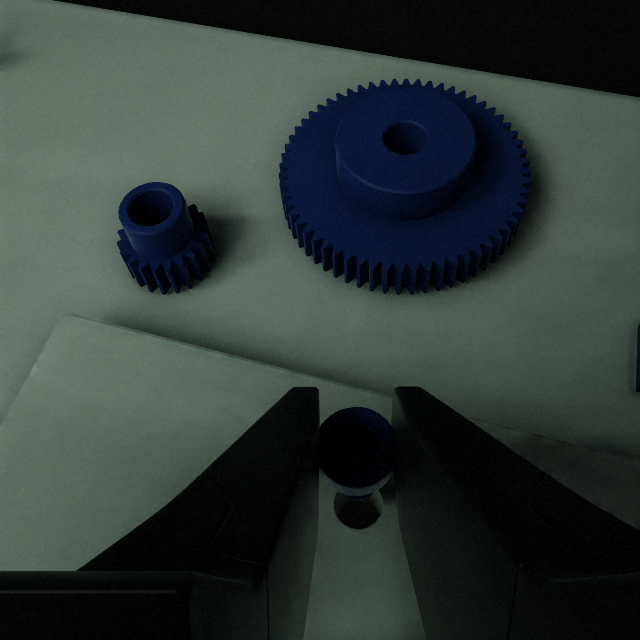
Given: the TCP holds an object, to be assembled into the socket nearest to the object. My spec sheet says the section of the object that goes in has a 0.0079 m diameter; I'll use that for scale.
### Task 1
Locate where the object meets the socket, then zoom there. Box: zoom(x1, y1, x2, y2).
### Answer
zoom(270, 380, 480, 590)
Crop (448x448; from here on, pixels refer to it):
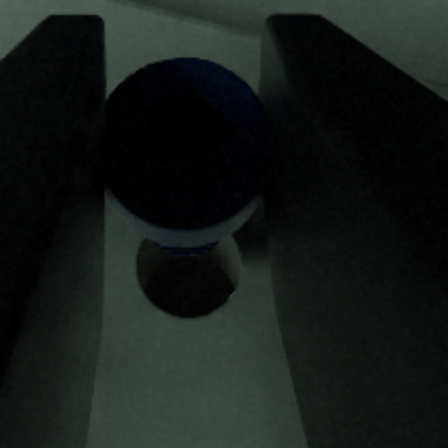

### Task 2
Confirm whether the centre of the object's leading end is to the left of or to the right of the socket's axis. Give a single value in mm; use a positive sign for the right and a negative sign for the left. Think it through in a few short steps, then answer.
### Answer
Lower end at (185, 209), socket at (188, 264)
Gap along the axis ≈ 4.0 mm
Pushed straight in, it lands at (185, 222)
Its miss has a component of 1.2 px to the left
Scale that way ≈ 11.31 px/mm
Offset = 1.2 / 11.31 = 0.1 mm
Final answer: -0.1

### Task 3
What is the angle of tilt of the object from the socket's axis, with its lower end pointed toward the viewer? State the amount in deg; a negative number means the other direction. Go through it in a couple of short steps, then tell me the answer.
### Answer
If it were straight, the object would be seen about 17° from end-on
It's seen about 10° from end-on
Its tail end leans 17 - 10 = 7° toward the viewer, so its lower end points away from the viewer
Final answer: -7

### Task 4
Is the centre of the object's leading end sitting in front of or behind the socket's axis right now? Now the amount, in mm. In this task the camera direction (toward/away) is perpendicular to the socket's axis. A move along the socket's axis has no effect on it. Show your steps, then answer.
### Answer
Lower end at (185, 209), socket at (188, 264)
Gap along the axis ≈ 4.0 mm
Pushed straight in, it lands at (185, 222)
Its miss has a component of 41.6 px away from the viewer
Scale that way ≈ 11.22 px/mm
Offset = 41.6 / 11.22 = 3.7 mm
Final answer: Behind, 3.7 mm
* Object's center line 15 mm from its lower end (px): (184, 176)
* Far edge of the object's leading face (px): (183, 163)
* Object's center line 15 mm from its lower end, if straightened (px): (183, 153)
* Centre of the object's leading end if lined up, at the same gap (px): (188, 252)
